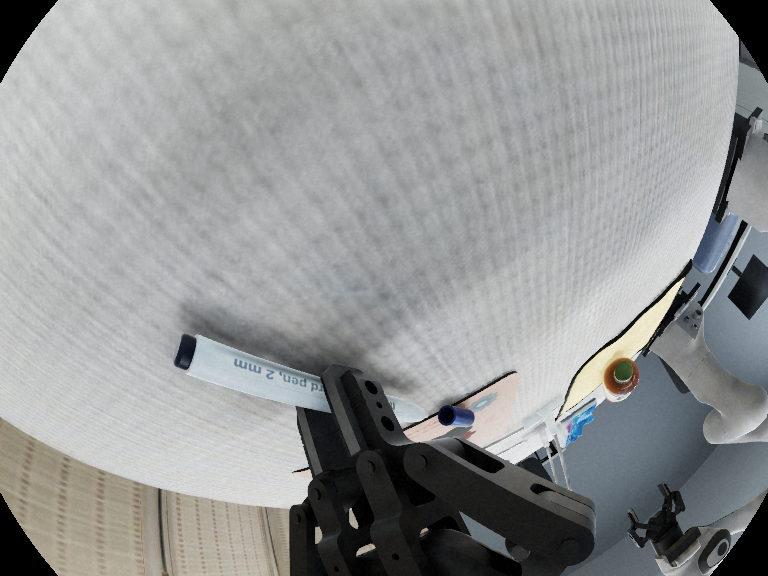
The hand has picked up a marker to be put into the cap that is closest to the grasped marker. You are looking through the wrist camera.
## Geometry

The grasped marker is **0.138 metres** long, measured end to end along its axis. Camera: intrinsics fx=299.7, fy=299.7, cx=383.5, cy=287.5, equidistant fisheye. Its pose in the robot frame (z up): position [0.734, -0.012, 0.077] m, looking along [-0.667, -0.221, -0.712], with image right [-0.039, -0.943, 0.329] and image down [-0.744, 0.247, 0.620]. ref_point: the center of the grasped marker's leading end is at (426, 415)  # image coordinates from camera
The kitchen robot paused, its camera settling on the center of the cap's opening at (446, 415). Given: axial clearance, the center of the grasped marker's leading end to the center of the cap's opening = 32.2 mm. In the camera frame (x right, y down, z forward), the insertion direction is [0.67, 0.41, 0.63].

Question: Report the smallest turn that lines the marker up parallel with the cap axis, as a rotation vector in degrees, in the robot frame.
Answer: [0, 0, 0]

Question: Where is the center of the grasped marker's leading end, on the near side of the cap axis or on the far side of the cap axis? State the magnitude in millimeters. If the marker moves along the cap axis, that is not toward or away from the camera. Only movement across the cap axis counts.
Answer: Near side, 5.6 mm

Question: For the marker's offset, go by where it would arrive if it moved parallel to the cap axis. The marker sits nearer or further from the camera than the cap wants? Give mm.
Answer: Nearer, 5.6 mm.

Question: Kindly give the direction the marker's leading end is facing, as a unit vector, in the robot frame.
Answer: [-0.75, -0.66, 0.02]

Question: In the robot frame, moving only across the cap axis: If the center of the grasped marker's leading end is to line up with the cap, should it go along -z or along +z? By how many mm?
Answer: -z, 5.1 mm

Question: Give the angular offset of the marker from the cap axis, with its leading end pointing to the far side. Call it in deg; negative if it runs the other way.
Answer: 1

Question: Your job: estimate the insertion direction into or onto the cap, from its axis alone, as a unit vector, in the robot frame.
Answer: [-0.75, -0.67, 0.03]
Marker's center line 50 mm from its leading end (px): (367, 404)
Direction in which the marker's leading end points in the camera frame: [0.66, 0.41, 0.63]
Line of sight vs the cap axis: 31°
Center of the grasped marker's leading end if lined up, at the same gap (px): (419, 411)
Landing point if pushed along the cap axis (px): (453, 419)
